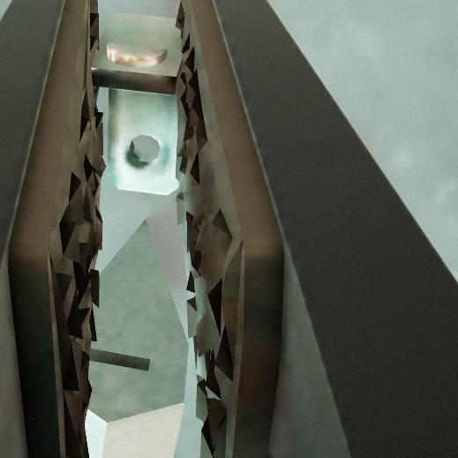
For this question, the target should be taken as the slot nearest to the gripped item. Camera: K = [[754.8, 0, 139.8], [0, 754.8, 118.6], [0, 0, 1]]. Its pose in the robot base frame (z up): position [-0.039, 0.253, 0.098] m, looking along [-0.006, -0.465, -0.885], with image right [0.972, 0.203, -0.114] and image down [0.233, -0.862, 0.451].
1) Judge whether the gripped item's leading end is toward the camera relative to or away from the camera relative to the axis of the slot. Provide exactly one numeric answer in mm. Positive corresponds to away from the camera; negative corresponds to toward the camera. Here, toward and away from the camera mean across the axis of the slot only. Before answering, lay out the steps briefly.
Leading end at (144, 187), slot at (119, 359)
Gap along the axis ≈ 37.4 mm
Pushed straight in, it lands at (111, 401)
Its miss has a component of 42.9 px toward the camera
Scale that way ≈ 5.11 px/mm
Offset = 42.9 / 5.11 = 8.4 mm
=> -8.4
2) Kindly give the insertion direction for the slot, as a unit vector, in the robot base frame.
[0.08, -1.00, 0.00]
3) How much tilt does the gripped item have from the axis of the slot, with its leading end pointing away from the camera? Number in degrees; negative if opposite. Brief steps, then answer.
Leading end at (144, 187)
20 mm back along its center line: (151, 36)
If it were straight, that would be at (167, 36)
The difference has a component of 1.6 px toward the camera
At about 3.3 px/mm, that's 1.6 / 3.3 = 0.5 mm
Its tail end leans asin(0.5 / 20) = 1° that way, so its leading end points away from the camera
=> 1
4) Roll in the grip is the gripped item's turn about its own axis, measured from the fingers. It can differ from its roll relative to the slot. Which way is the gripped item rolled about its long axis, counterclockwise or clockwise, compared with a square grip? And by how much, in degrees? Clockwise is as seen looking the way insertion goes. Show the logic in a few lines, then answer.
Across its leading end, its midline runs from (108, 183) to (180, 192)
Square in the fingers, that would run from (107, 186) to (180, 188)
So it's rolled about 10° clockwise
=> clockwise, 10°
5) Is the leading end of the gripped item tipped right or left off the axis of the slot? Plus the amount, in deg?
right, 5°
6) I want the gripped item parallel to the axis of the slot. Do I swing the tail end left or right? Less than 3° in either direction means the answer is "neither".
right
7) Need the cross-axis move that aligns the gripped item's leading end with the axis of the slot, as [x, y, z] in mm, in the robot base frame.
[-0.1, 0.0, -8.4]
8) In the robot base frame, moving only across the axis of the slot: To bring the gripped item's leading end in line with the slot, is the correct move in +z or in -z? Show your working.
Move right ≈ 0.1 mm, along [1.00, 0.08, -0.03]
Move away from the camera ≈ 8.4 mm, along [-0.03, 0.00, -1.00]
z: 0.1 × -0.03 + 8.4 × -1.0 = -8.4 mm
=> -z
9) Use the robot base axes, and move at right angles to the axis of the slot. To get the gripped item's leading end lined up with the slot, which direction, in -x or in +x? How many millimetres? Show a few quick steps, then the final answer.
Move right ≈ 0.1 mm, along [1.00, 0.08, -0.03]
Move away from the camera ≈ 8.4 mm, along [-0.03, 0.00, -1.00]
x: 0.1 × 1.0 + 8.4 × -0.03 = -0.2 mm
=> -x, 0.2 mm
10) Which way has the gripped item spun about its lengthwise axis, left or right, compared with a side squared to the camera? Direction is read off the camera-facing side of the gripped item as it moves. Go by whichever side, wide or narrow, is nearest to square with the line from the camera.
left
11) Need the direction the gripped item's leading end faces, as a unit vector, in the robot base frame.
[0.16, -0.99, -0.03]
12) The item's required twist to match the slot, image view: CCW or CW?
CCW
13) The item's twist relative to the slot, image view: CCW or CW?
CW
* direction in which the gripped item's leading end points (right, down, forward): [-0.04, 0.88, 0.48]
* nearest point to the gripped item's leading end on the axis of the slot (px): (150, 154)
